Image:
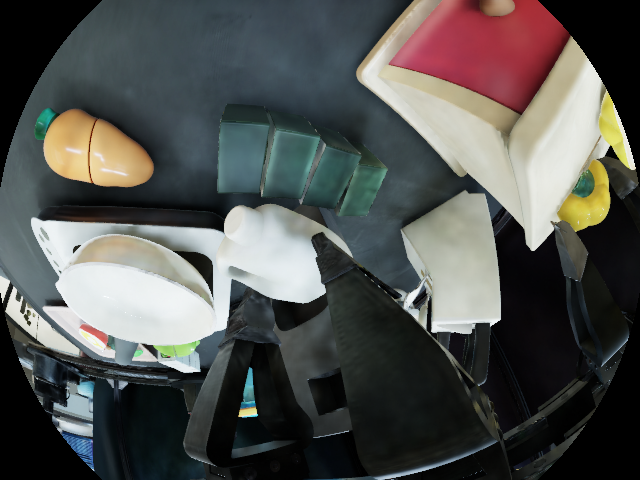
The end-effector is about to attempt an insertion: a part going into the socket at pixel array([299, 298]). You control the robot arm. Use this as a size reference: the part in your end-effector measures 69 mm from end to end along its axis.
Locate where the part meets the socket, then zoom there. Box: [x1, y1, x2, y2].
[170, 120, 460, 410]
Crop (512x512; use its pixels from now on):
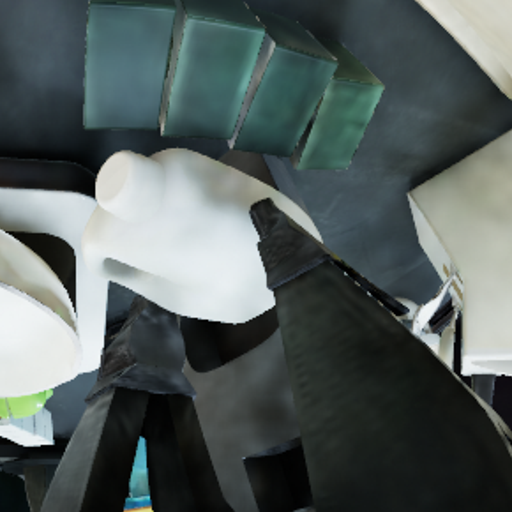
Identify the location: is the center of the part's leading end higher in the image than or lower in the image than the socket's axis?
Higher
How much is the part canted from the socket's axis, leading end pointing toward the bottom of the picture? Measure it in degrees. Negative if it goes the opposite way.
-6
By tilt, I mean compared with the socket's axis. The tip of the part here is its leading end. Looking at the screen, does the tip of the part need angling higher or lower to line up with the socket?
Lower
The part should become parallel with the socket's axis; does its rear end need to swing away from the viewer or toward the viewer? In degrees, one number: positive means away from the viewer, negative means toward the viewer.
9
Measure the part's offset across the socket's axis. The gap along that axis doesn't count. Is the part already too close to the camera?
Yes
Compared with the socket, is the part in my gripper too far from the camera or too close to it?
It's too close to the camera.
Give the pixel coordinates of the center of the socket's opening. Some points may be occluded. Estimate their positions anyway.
x=229, y=315
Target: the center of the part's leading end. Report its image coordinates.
x=264, y=265
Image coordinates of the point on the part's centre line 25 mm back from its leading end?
x=220, y=249
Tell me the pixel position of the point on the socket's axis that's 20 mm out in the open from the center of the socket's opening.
x=188, y=300
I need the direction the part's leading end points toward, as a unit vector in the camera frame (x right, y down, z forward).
[0.48, 0.29, 0.83]
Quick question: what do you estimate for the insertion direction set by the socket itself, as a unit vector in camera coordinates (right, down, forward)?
[0.55, 0.42, 0.72]
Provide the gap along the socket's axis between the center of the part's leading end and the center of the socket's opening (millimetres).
3.4
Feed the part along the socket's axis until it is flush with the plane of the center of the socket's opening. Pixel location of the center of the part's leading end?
x=270, y=269
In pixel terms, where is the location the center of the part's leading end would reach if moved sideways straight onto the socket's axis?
x=222, y=313
